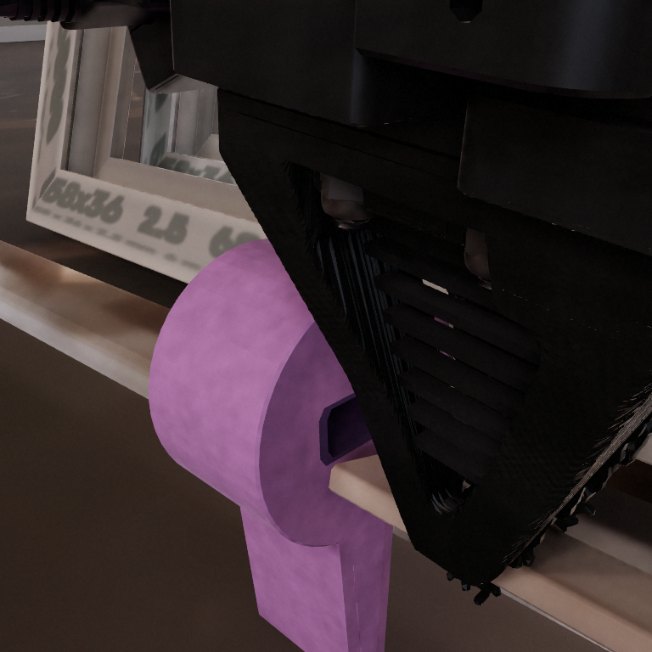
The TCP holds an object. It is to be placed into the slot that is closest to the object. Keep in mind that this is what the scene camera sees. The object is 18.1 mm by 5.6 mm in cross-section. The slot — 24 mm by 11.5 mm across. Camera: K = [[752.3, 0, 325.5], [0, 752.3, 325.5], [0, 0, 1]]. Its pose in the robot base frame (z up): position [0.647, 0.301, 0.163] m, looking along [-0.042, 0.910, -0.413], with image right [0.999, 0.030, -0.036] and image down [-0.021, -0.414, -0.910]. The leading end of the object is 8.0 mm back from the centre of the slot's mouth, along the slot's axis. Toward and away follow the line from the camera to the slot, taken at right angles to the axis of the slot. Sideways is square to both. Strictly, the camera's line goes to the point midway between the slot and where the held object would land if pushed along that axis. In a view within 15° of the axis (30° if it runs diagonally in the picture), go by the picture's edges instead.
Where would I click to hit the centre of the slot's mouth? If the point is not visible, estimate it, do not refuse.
(367, 414)

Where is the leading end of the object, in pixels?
(362, 470)

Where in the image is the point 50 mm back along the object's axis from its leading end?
(594, 590)

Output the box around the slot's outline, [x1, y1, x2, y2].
[326, 370, 404, 460]

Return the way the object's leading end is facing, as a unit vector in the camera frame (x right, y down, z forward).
[-0.67, -0.23, 0.70]

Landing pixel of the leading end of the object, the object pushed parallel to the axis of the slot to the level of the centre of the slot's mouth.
(334, 455)

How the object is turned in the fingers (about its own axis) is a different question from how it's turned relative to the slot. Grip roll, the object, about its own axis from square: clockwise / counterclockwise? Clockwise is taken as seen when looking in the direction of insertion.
Clockwise

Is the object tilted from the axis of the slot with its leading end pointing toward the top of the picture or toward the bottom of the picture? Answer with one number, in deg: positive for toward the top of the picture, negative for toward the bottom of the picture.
-1

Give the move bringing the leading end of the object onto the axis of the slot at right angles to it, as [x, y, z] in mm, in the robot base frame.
[7.1, 7.4, 5.3]

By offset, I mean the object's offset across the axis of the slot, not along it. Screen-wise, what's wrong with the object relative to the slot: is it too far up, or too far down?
It's too far down on the screen.

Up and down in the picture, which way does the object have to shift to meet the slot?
Up

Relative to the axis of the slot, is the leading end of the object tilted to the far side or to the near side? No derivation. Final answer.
Far side

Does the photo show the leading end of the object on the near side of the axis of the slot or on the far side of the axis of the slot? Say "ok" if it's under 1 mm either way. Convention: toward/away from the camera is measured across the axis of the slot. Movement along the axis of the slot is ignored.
Near side

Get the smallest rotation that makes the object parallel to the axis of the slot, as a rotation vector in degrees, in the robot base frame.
[2, 2, 2]

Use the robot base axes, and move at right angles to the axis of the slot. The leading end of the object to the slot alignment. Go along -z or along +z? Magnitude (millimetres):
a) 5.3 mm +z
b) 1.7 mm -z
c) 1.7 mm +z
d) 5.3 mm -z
a

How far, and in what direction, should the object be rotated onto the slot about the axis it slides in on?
15 degrees counterclockwise

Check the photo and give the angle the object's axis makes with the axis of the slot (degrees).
4°
